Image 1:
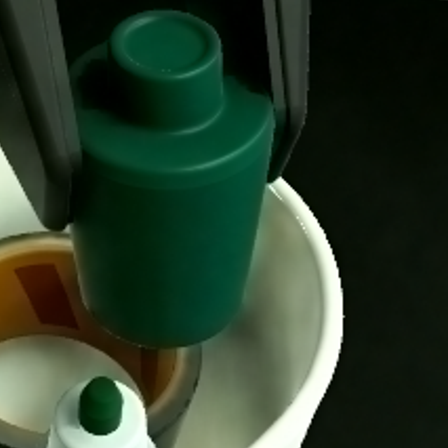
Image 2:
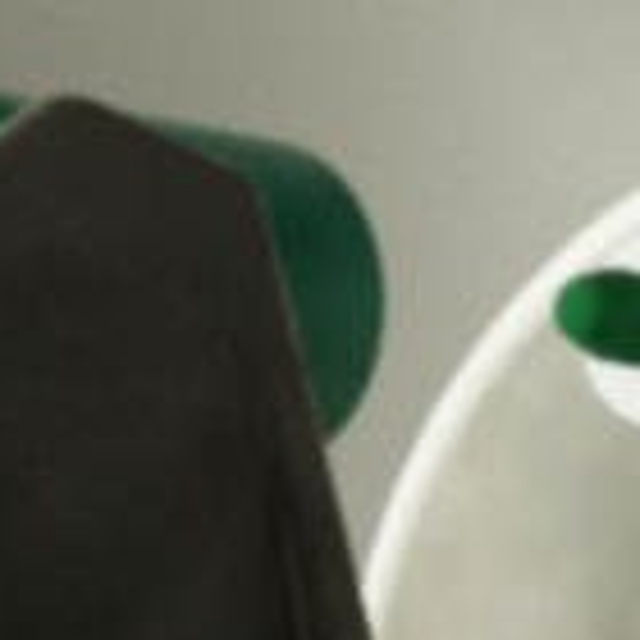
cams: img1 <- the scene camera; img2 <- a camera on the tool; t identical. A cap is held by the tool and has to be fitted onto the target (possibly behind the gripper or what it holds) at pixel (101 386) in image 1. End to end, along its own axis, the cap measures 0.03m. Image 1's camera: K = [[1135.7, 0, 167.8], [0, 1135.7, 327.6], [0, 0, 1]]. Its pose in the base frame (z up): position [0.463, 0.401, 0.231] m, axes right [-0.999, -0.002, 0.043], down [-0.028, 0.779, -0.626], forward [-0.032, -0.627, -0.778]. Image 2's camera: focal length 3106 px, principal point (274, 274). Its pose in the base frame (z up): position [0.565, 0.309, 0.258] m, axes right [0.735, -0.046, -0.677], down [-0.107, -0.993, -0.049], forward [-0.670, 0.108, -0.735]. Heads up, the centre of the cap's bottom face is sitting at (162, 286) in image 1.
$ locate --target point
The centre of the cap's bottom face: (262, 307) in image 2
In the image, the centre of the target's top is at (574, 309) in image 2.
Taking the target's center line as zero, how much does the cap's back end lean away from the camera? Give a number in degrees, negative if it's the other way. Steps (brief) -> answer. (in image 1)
If it were straight, the cap would be seen about 41° from end-on
It's seen about 42° from end-on
Its back end leans 42 - 41 = 1° away from the camera, so its leading end points toward the camera
=> 1

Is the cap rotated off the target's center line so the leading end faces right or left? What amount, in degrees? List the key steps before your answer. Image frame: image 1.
Leading end at (162, 286)
20 mm back along its center line: (167, 137)
If it were straight, that would be at (171, 139)
The difference has a component of 3.5 px left
At about 11.23 px/mm, that's 3.5 / 11.23 = 0.3 mm
Its back end leans asin(0.3 / 20) = 1° that way, so its leading end points right
=> 1 deg right

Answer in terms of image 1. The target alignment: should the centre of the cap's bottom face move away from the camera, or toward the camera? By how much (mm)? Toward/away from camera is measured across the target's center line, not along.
0.0 mm
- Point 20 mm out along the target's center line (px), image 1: (101, 270)
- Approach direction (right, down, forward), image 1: [-0.04, 0.63, 0.78]
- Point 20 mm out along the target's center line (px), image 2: (326, 292)
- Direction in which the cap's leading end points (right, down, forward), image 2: [0.66, 0.04, 0.75]
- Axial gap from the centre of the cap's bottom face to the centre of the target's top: 17.8 mm
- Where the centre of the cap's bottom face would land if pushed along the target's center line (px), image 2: (482, 320)
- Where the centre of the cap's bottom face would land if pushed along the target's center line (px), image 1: (156, 387)

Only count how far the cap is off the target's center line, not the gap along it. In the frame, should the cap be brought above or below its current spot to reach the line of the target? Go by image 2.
Above

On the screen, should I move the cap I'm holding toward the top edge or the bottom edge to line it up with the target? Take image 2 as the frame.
top
